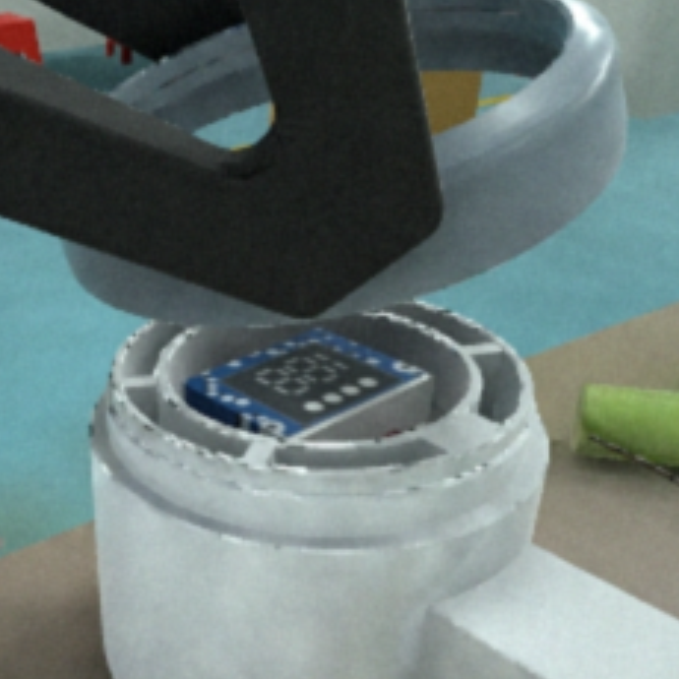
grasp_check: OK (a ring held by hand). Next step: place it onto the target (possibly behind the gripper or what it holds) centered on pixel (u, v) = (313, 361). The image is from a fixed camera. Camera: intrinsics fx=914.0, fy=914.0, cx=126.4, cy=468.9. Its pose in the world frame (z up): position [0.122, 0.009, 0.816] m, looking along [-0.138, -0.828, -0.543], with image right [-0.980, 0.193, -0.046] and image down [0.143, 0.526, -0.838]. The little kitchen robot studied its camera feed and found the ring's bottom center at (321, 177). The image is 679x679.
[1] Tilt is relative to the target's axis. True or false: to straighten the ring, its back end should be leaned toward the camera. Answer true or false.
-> false
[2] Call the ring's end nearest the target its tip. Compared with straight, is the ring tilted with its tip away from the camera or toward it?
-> It's tilted with its tip away from the camera.
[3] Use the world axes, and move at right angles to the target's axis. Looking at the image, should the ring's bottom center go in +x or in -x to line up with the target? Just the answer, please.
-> -x
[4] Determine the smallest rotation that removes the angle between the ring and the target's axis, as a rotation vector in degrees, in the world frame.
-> [3, -15, 0]
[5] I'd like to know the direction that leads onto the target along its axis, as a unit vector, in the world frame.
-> [0.00, 0.00, -1.00]
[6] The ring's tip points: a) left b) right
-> b
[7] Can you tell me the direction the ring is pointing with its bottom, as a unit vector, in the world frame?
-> [-0.25, -0.06, -0.97]
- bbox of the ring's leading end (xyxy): [67, 66, 622, 329]
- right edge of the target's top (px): (532, 372)
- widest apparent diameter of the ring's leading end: 570 px
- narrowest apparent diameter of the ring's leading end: 233 px
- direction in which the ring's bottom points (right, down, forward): [0.28, 0.74, 0.61]
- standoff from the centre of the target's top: 23.1 mm
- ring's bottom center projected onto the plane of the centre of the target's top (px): (308, 363)
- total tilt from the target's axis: 15°
